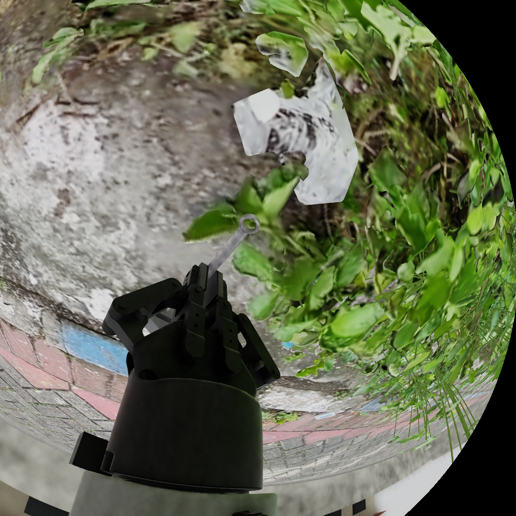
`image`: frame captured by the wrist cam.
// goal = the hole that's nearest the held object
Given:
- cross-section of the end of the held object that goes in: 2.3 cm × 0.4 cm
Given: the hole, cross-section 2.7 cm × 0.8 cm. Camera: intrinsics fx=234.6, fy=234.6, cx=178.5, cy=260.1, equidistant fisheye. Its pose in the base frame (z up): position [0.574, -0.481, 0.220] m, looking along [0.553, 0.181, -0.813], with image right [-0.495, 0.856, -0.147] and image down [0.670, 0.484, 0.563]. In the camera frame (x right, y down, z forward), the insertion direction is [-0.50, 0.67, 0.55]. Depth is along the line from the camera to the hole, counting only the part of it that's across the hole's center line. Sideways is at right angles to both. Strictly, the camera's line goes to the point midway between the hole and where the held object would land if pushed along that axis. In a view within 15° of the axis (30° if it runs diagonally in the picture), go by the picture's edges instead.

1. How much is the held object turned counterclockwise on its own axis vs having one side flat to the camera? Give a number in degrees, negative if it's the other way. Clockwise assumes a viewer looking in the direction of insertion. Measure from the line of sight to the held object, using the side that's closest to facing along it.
10

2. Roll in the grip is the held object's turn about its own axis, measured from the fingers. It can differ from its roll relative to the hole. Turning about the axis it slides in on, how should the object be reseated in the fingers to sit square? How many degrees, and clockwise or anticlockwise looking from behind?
10 degrees anticlockwise

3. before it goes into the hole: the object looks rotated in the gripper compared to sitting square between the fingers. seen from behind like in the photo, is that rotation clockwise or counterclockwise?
clockwise

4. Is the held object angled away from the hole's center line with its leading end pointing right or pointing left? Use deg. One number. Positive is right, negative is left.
0
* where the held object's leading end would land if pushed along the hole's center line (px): x=165, y=320
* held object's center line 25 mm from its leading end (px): x=181, y=302

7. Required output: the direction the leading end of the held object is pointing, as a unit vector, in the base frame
[1.00, 0.03, -0.09]

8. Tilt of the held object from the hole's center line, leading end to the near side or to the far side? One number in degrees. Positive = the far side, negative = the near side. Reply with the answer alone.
5

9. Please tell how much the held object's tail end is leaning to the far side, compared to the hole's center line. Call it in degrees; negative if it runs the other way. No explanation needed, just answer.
-5
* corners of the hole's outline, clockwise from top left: x=157, y=311, x=176, y=321, x=175, y=326, x=155, y=316
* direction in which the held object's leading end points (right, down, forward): [-0.45, 0.64, 0.63]

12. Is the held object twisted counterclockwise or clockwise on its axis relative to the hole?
clockwise

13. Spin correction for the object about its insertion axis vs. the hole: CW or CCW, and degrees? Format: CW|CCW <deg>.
CCW 11
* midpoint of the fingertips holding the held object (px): x=205, y=278
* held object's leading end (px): x=171, y=313

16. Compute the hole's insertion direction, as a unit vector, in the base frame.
[1.00, 0.00, 0.00]
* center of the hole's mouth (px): x=166, y=319
